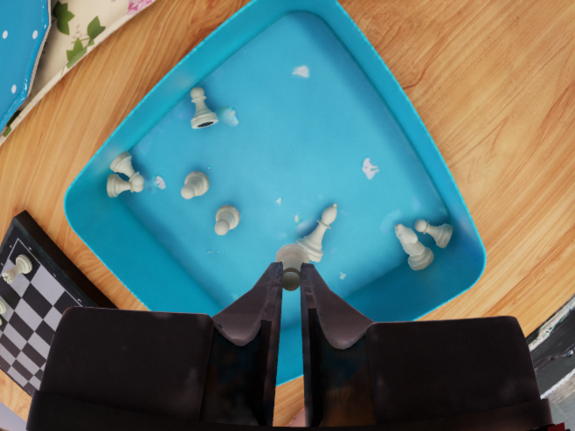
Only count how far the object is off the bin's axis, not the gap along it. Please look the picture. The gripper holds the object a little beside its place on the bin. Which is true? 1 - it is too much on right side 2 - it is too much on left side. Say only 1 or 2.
1
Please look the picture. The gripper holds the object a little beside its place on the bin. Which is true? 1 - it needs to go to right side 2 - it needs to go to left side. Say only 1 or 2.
2
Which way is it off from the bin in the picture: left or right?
Right
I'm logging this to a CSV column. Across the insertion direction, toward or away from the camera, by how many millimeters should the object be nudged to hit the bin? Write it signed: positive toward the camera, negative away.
6.1
